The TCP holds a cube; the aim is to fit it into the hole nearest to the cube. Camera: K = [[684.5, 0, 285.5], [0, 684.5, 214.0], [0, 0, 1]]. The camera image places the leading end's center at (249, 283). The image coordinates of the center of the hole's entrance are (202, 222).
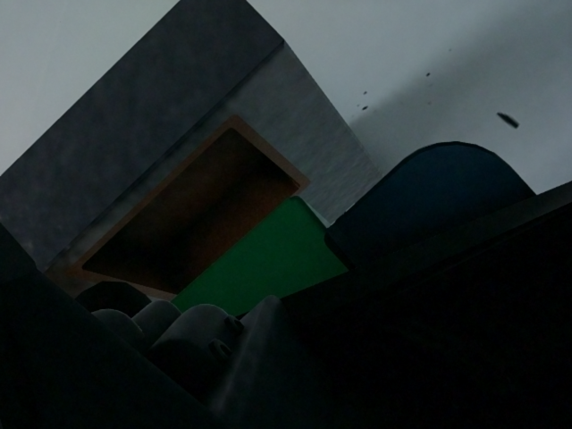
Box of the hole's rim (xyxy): [79, 125, 301, 296]
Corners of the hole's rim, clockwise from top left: (79, 268), (230, 125), (301, 186), (181, 296)
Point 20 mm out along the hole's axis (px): (242, 275)
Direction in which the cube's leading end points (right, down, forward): [-0.58, -0.71, 0.39]
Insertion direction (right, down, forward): [-0.58, -0.70, 0.41]
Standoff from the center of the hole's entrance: 0.0280 m
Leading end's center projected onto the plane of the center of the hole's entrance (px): (190, 204)

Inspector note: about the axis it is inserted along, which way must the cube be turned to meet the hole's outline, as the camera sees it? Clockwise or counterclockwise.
counterclockwise

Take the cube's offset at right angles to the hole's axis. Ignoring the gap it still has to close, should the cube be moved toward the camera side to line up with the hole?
No

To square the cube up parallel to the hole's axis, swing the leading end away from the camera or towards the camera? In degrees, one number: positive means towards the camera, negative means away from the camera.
-1
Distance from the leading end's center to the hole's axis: 0.0123 m
